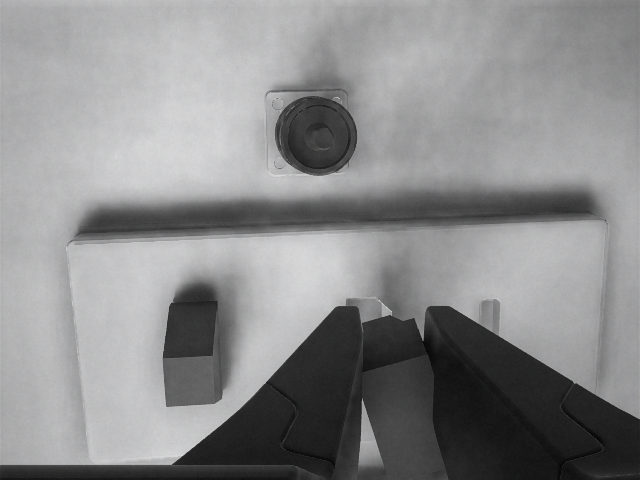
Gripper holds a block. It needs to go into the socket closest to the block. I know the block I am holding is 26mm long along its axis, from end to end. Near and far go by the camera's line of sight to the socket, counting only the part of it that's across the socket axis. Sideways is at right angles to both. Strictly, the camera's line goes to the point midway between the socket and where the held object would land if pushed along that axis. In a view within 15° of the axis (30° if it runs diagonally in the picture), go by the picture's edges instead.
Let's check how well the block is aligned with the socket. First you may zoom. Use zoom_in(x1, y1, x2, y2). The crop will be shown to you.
zoom_in(310, 230, 500, 420)
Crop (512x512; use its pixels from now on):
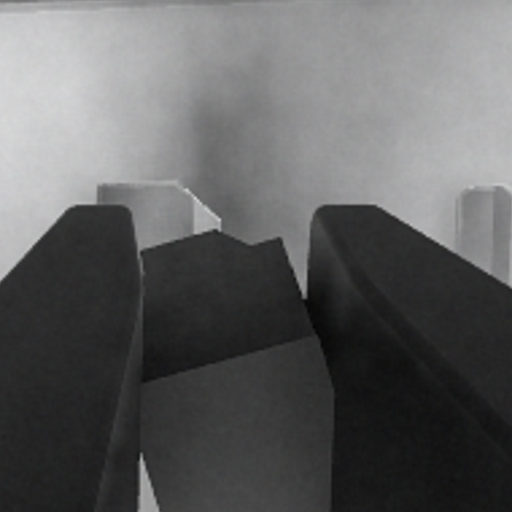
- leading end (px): (220, 333)
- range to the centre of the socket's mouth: 13.9 cm
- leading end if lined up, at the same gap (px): (178, 337)

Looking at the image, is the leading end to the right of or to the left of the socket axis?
right

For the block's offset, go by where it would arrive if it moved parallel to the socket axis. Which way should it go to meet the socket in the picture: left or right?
Left
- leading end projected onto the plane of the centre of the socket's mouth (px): (194, 286)

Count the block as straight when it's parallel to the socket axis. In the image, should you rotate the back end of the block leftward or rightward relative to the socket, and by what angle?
Rightward, 7°

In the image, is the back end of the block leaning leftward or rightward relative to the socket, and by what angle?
Leftward, 7°

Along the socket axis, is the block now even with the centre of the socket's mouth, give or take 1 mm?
no
